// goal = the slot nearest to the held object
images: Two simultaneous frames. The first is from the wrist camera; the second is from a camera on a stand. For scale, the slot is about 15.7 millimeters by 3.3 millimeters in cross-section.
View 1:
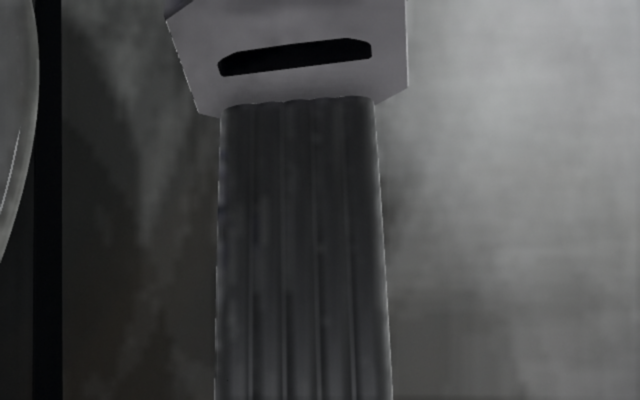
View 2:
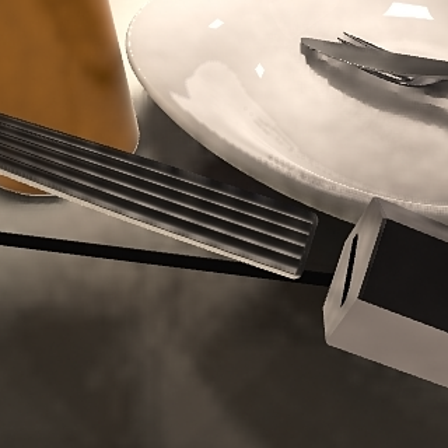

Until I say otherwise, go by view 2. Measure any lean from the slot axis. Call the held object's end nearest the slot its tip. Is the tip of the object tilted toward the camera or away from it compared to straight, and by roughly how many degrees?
Toward the camera, 6°
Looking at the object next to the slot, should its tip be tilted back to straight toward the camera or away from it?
Its tip should be tilted back away from the camera.
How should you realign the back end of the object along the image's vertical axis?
Tilt it up
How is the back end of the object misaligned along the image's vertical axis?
Tilted down
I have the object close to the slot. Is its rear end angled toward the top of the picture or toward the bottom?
Bottom
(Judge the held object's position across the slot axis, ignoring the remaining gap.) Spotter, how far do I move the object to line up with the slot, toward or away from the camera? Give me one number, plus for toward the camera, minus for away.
-1.3 mm
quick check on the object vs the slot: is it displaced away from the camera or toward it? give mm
toward the camera, 1.3 mm
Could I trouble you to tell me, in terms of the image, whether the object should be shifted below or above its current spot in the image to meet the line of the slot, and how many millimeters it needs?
Below, 0.9 mm
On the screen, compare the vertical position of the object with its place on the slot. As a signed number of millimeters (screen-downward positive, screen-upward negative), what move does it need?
+0.9 mm
